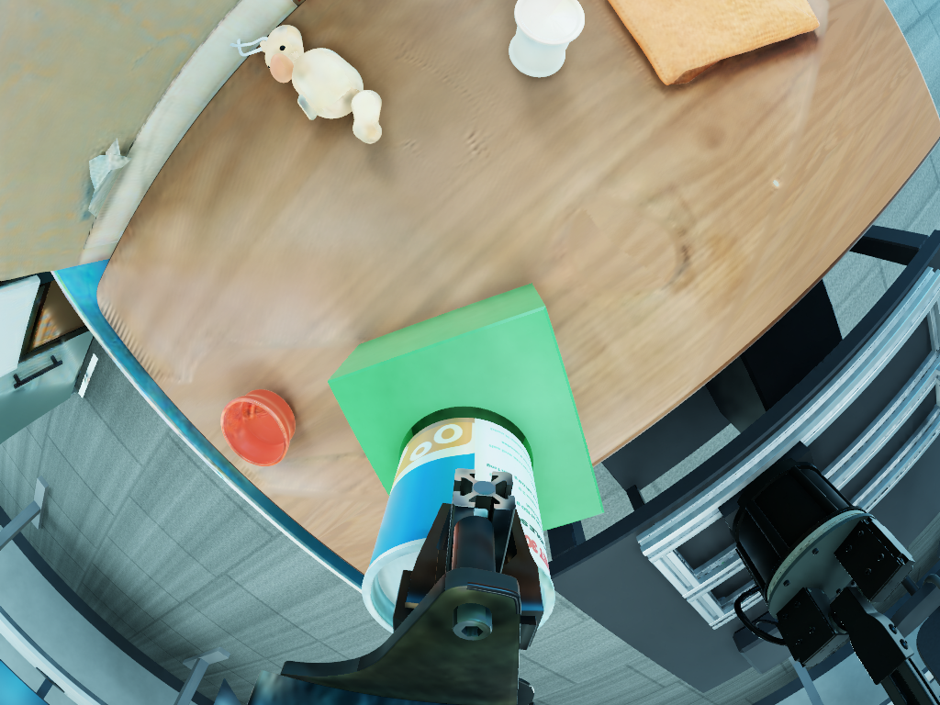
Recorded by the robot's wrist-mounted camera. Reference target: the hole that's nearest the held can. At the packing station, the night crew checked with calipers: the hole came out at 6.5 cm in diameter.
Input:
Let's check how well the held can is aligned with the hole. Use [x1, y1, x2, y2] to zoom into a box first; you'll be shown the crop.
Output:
[340, 310, 600, 570]
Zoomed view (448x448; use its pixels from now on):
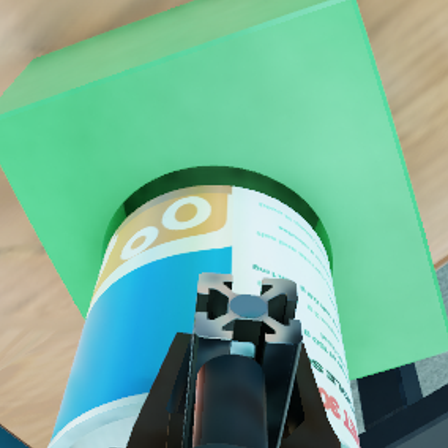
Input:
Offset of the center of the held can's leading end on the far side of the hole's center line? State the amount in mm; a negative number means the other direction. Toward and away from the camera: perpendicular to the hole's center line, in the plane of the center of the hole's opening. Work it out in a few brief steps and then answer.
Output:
Leading end at [216, 284], hole at [216, 269]
Gap along the axis ≈ 1.5 mm
Pushed straight in, it lands at [216, 281]
Its miss has a component of 12.0 px away from the camera
Scale that way ≈ 2.88 px/mm
Offset = 12.0 / 2.88 = 4.2 mm
Final answer: 4.2
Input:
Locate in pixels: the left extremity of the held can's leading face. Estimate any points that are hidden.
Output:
[102, 274]
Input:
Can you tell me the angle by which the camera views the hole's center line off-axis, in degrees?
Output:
35°
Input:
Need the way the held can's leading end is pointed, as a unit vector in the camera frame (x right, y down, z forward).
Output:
[0.02, -0.33, 0.94]
